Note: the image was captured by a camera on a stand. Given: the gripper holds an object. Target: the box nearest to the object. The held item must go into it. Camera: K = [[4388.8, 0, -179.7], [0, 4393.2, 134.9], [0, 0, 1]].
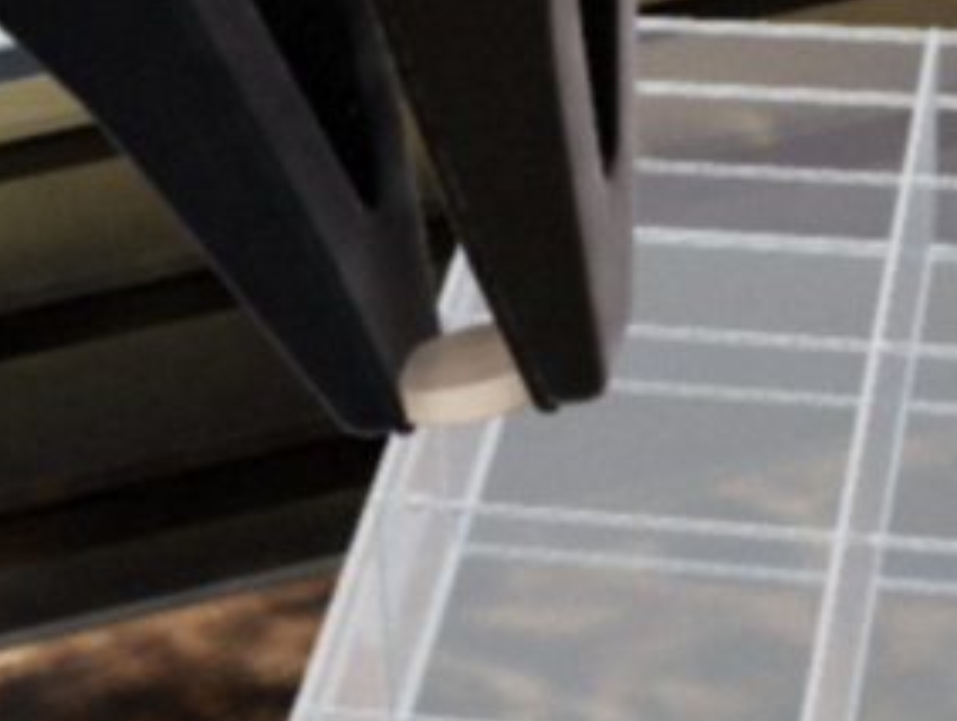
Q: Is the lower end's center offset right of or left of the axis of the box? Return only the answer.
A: Left
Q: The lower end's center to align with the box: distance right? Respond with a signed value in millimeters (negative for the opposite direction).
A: 10
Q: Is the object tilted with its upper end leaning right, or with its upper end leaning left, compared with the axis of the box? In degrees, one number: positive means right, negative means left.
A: -13
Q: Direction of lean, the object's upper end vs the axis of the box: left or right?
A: Left
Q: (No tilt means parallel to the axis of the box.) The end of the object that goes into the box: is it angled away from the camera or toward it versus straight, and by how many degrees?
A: Toward the camera, 12°
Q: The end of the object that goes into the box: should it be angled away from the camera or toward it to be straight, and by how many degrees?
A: Away from the camera, 12°
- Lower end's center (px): (485,405)
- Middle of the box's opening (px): (629,421)
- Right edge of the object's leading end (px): (571,384)
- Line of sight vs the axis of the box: 59°
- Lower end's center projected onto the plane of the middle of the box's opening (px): (486,432)
